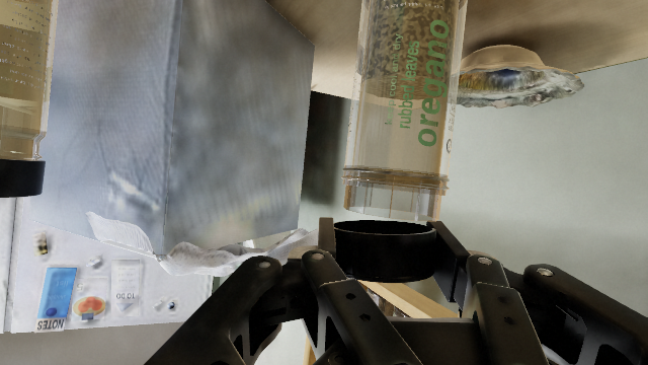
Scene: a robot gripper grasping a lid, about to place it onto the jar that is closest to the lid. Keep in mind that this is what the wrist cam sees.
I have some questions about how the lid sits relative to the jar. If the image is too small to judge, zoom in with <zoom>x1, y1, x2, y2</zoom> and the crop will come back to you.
<zoom>300, 130, 490, 320</zoom>
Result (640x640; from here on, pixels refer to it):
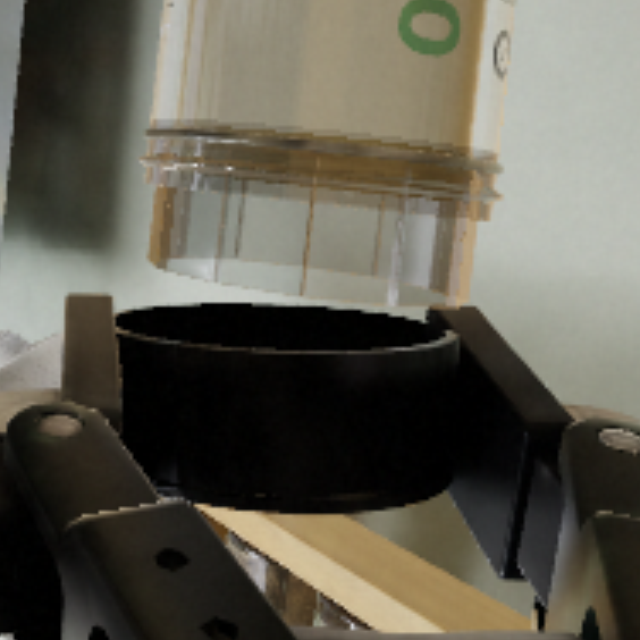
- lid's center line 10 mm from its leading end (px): (272, 394)
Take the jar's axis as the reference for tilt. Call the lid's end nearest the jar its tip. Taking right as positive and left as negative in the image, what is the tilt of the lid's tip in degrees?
-5°
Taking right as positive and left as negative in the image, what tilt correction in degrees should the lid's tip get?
5°
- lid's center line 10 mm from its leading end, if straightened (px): (266, 393)
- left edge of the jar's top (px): (147, 260)
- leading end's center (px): (274, 324)
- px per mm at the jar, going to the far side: 0.7
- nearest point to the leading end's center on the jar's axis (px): (297, 330)
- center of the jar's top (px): (303, 280)
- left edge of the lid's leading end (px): (101, 316)
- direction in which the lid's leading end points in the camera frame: [0.01, -1.00, -0.01]
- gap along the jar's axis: 7.0 mm
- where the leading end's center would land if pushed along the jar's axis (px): (279, 275)
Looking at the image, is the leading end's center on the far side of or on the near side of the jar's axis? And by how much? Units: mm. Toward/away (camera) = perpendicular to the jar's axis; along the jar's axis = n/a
Hard to tell from this view: somewhere between 7.0 mm to the near side and 15.0 mm to the far side. A closer look or another angle would help.
